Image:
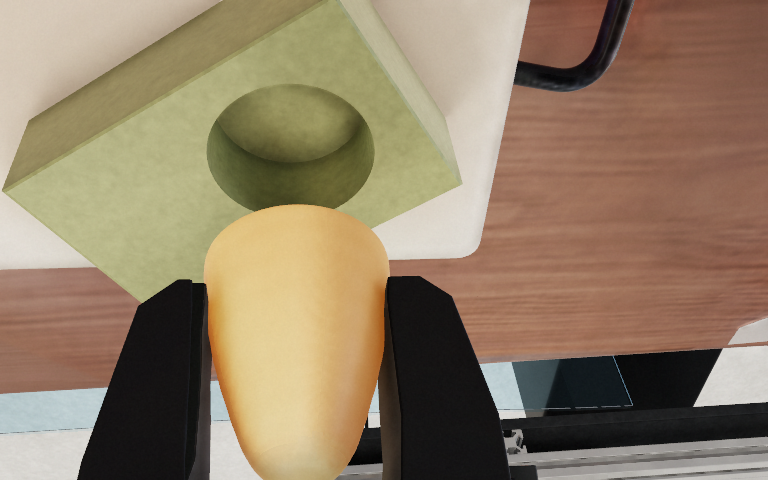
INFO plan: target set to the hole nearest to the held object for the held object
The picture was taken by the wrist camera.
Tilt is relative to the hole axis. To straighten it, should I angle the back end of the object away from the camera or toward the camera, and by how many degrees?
Toward the camera, 3 degrees
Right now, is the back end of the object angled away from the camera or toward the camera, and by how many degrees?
Away from the camera, 3 degrees
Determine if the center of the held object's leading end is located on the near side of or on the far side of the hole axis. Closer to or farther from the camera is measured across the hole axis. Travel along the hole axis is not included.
Far side
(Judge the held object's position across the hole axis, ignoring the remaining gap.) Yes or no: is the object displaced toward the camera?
No
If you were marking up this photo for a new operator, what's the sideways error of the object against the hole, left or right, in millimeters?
Right, 0.6 mm
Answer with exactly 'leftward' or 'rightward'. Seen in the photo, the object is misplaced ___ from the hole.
rightward
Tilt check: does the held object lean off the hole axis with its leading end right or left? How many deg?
Right, 1°
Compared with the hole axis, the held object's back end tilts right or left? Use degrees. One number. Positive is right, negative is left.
-1
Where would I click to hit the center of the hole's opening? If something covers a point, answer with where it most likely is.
x=291, y=155
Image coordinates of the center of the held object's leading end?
x=298, y=267
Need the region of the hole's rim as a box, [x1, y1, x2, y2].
[206, 83, 374, 218]
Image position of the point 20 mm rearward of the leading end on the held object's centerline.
x=299, y=354
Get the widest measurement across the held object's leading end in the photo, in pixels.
183 px
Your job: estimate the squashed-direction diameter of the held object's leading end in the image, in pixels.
122 px
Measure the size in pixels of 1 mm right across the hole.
4.7
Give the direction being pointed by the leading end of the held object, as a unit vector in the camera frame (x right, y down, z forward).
[-0.09, -0.73, 0.68]
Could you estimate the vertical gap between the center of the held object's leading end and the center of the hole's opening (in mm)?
29.1 mm
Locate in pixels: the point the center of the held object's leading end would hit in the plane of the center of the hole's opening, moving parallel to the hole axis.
x=295, y=171
